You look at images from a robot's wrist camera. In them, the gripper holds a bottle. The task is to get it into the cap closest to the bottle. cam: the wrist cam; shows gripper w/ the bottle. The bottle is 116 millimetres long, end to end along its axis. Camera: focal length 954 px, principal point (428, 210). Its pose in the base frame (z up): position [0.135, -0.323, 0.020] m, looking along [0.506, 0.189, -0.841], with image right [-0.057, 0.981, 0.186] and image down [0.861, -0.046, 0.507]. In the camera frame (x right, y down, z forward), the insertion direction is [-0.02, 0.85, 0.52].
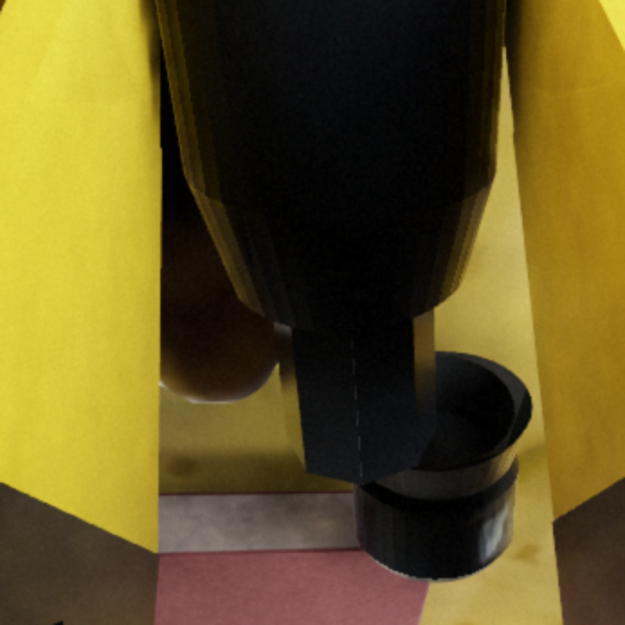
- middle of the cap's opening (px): (437, 407)
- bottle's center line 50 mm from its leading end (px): (341, 51)
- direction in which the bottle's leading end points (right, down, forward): [0.01, 0.89, 0.45]
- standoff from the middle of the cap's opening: 4 mm
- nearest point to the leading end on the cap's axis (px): (438, 384)
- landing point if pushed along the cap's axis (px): (362, 456)
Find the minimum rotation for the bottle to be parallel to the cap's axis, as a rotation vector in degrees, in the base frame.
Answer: [0, 5, -1]
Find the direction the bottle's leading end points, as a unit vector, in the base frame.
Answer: [1.00, 0.05, 0.07]
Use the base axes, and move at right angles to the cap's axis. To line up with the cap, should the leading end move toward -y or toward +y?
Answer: +y
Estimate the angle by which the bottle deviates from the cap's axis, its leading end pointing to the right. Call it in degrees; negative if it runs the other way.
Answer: 1
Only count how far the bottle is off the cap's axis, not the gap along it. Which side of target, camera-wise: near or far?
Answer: Near.
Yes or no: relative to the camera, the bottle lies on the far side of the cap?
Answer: No
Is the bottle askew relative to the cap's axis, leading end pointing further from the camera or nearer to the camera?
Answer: nearer
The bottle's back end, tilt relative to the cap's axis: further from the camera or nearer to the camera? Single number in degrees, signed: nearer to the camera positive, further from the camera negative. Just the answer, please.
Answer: -4
